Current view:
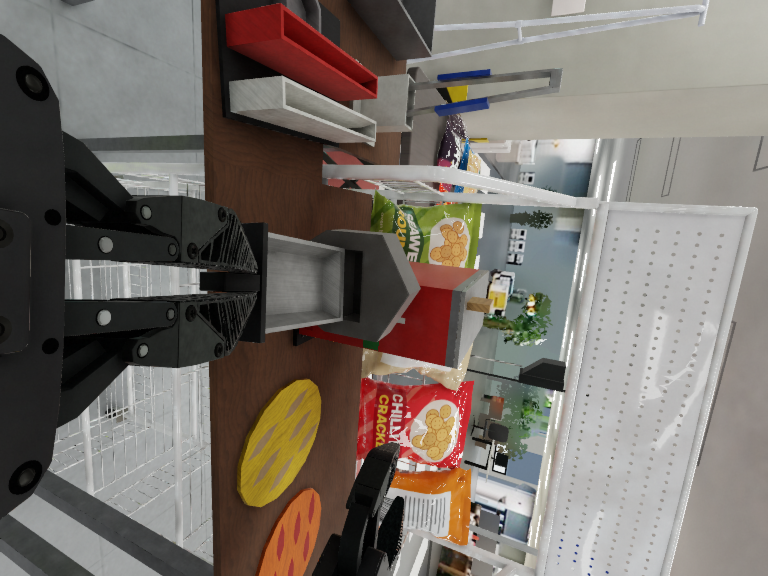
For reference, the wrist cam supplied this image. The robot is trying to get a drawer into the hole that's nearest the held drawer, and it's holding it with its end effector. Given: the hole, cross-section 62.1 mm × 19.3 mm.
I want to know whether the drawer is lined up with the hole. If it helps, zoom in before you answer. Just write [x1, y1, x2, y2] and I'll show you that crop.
[100, 150, 370, 420]
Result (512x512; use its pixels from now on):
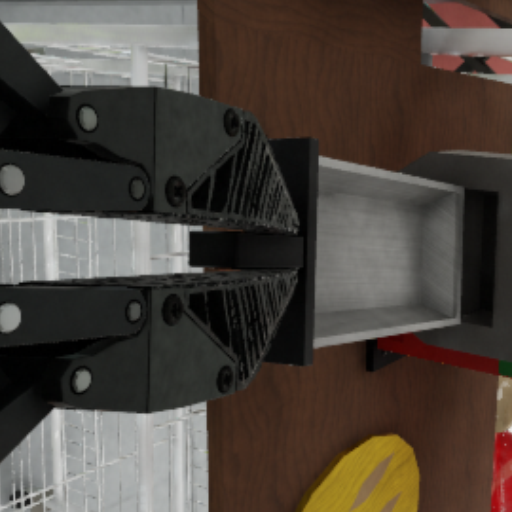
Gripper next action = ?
Tilt the drawer's tail end 9° down in the image and 4° away from the camera, pivoting on its leading end. Turn it 6° clockwise, as seen from its tail end. Move the drawer 0.57 cm down in the image and 0.78 cm toward the camera. Then guide it straight in.
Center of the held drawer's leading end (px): (445, 255)
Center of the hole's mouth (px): (476, 258)
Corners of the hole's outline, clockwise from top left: (459, 187), (498, 192), (492, 327), (455, 320)
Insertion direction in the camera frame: [0.40, -0.17, 0.90]
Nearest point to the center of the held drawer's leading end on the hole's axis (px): (463, 262)
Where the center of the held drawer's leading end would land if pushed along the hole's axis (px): (458, 251)
